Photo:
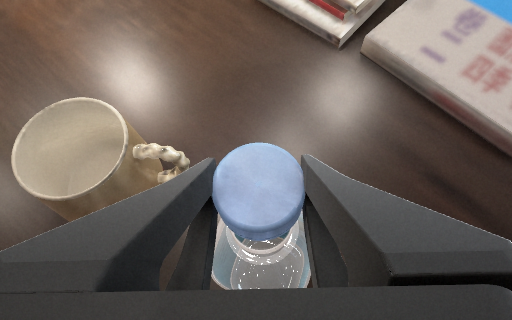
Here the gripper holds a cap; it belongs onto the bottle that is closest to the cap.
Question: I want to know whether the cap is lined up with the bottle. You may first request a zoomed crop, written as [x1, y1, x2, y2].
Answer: [170, 110, 340, 280]
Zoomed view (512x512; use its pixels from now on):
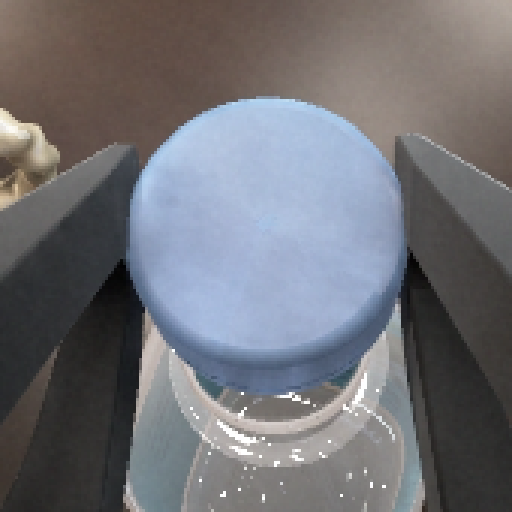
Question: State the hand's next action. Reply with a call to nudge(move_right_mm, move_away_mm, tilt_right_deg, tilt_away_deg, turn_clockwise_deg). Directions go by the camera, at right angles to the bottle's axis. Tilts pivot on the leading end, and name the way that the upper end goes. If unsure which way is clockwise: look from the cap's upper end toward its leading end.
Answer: nudge(-0.6, -1.9, 0, 3, 0)
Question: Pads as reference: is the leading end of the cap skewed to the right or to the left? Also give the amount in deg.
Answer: 0°
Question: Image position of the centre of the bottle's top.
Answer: (273, 322)
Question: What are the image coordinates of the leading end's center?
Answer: (271, 265)
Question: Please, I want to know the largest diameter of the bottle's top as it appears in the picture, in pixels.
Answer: 202
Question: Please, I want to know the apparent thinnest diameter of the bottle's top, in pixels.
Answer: 195
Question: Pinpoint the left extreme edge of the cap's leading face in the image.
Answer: (143, 281)
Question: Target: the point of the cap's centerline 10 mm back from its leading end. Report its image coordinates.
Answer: (267, 239)
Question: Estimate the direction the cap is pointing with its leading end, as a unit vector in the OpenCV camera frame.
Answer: [0.05, 0.39, 0.92]
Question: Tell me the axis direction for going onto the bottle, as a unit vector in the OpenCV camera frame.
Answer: [0.05, 0.43, 0.90]
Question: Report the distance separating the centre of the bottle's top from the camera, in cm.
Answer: 14.2 cm
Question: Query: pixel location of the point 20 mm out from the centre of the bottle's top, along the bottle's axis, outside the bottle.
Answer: (267, 274)
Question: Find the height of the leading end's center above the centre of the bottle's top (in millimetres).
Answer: 17.3
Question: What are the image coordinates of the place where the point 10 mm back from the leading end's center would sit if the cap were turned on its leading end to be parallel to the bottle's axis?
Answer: (267, 235)
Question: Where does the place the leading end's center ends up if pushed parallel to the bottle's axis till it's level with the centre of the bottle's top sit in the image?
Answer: (276, 308)
